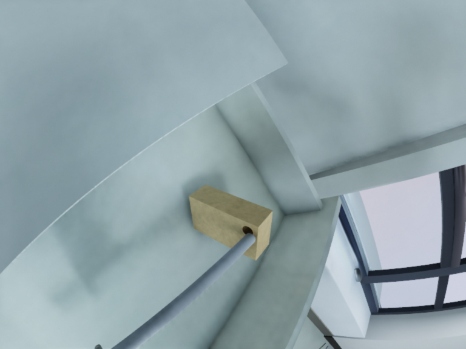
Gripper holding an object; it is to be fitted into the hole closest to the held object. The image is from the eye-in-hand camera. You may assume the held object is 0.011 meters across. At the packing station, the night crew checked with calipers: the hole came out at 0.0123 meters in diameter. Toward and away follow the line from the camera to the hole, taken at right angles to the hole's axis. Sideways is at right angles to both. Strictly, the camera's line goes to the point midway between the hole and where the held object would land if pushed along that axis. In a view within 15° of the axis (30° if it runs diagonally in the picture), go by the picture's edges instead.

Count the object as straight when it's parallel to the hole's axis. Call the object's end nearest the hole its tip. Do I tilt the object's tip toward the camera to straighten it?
No.
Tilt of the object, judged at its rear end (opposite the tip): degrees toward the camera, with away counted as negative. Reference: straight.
-4°
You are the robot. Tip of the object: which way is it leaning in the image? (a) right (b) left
a
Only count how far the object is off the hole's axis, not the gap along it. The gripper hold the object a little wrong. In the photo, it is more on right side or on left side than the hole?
Right side
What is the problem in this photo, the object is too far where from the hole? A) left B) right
B
